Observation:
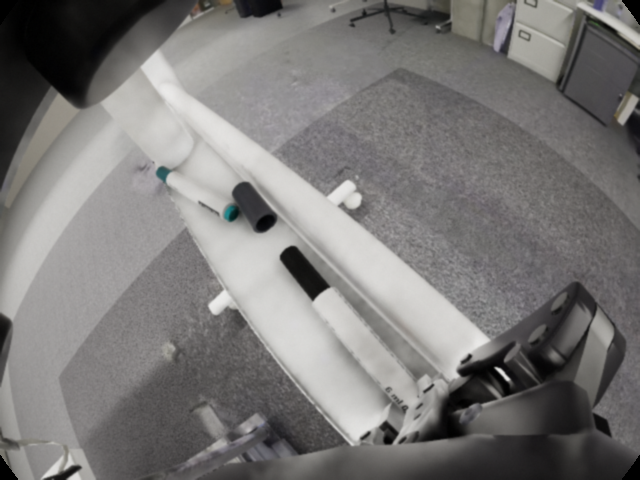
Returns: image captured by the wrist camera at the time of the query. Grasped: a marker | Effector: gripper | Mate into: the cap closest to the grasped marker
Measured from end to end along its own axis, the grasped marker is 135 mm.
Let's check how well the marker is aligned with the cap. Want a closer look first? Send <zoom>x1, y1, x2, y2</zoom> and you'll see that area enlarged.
<zoom>220, 200, 340, 320</zoom>
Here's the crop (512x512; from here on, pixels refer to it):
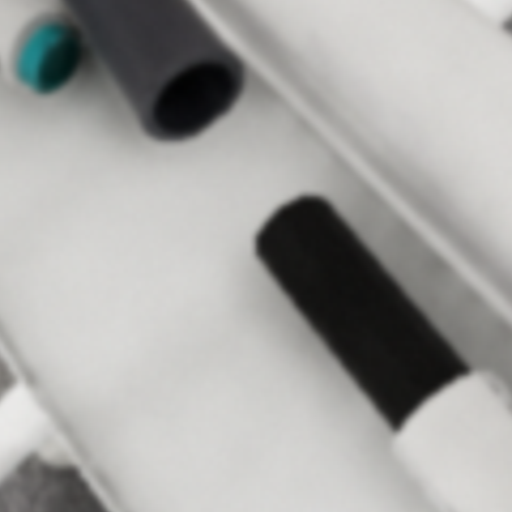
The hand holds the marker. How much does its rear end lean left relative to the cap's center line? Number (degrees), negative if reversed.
-1
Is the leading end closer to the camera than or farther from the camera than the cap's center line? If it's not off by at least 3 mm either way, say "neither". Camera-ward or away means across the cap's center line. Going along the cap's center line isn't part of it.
neither
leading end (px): [291, 226]
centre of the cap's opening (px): [192, 96]
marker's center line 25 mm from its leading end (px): [386, 344]
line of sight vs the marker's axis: 60°
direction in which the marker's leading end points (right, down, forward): [-0.60, -0.65, 0.46]
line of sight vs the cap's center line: 53°
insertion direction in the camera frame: [-0.58, -0.67, 0.46]
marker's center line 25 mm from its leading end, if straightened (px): [382, 347]
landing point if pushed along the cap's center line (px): [197, 100]
